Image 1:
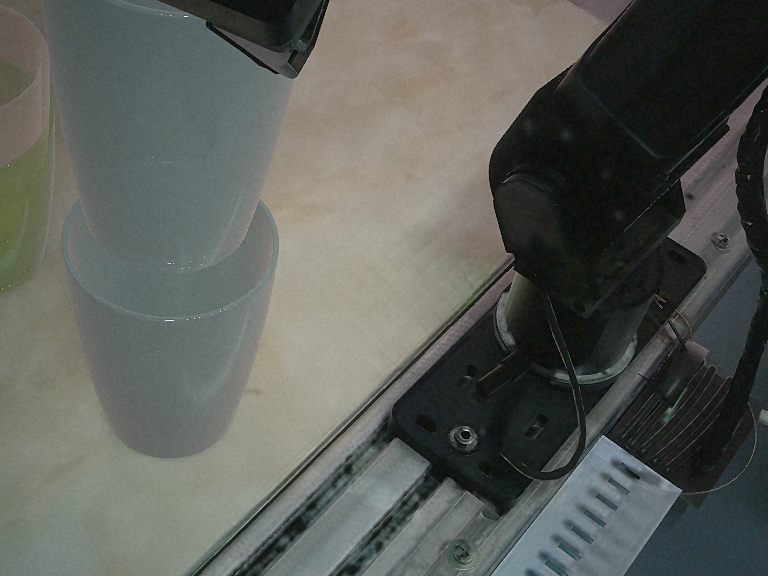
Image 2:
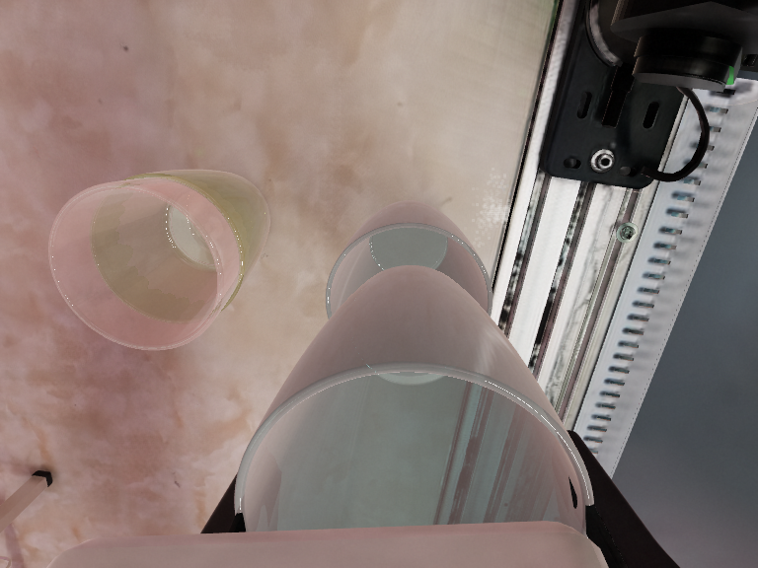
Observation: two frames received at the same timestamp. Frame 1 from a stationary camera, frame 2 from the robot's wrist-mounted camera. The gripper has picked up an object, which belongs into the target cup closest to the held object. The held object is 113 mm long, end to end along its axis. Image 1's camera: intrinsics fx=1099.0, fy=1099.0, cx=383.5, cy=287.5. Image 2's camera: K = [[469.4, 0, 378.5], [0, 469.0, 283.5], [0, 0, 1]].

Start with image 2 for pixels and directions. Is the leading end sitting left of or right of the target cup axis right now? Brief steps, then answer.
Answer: Leading end at (410, 326), target cup at (408, 304)
Gap along the axis ≈ 15.0 mm
Pushed straight in, it lands at (410, 312)
Its miss has a component of 2.2 px right
Scale that way ≈ 2.09 px/mm
Offset = 2.2 / 2.09 = 1.1 mm
=> Right

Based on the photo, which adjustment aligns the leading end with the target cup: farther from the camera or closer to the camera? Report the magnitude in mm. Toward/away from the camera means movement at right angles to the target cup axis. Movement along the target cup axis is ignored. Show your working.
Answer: Image 2: leading end at (410, 326), target cup at (408, 304)
Image 1: leading end at (168, 216), target cup at (172, 236)
Let g be the gap along the axis, d the offset away from image 2's camera, and s the offset to the right in image 2
s ≈ 1.0 mm
In image 2 it looks 9.6 mm out along the axis: 0.4 g + 0.92 d - 0.01 s = 9.6
In image 1 it looks 7.2 mm out along the axis: 0.67 g - 0.6 d - 0.43 s = 7.2
Solving: g = 14.9 mm, d = 4.0 mm
=> 4.0 mm closer

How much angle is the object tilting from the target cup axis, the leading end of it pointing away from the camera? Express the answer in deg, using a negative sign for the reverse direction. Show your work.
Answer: If it were straight, the object would be seen about 26° from end-on
It's seen about 23° from end-on
Its tail end leans 26 - 23 = 3° closer to the camera, so its leading end points farther from the camera
=> 3
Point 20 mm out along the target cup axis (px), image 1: (172, 199)
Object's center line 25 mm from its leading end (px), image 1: (170, 164)
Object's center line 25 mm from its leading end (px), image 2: (410, 350)
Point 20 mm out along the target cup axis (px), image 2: (408, 323)
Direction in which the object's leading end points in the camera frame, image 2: [0.06, -0.31, 0.95]
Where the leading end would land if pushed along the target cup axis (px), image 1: (168, 244)
